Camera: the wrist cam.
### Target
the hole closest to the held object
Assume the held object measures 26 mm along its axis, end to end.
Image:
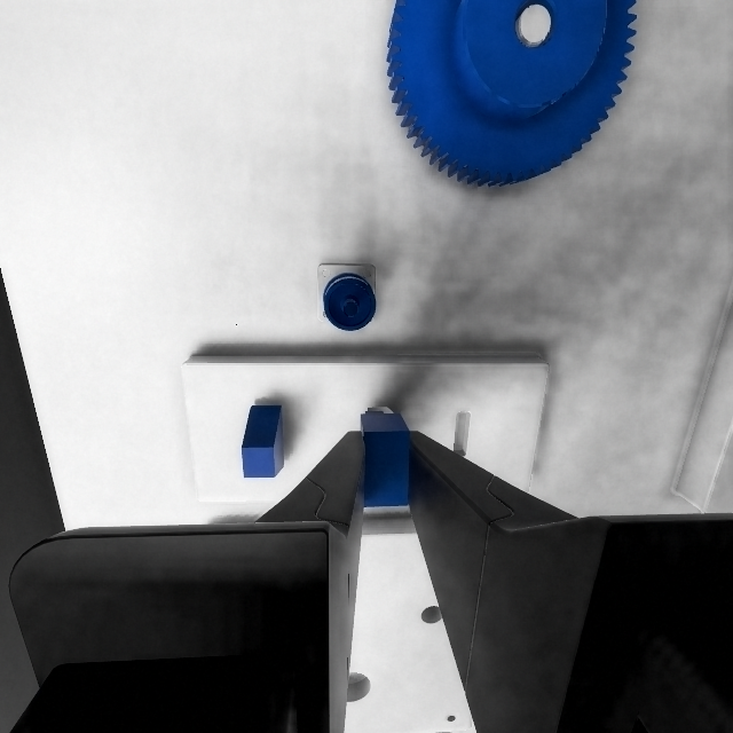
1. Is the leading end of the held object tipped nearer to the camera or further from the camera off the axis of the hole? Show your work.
Leading end at [377, 435]
20 mm back along its center line: [383, 459]
If it were straight, that would be at [384, 468]
The difference has a component of 8.2 px nearer to the camera
At about 3.15 px/mm, that's 8.2 / 3.15 = 2.6 mm
Its back end leans asin(2.6 / 20) = 7° that way, so its leading end points further from the camera
So: further
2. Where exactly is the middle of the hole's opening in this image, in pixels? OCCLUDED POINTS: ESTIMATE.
[382, 433]
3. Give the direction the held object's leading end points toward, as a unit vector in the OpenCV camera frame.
[-0.07, -0.17, 0.98]
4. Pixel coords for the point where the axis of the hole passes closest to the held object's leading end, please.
[382, 434]
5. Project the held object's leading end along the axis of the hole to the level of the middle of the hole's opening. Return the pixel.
[376, 433]
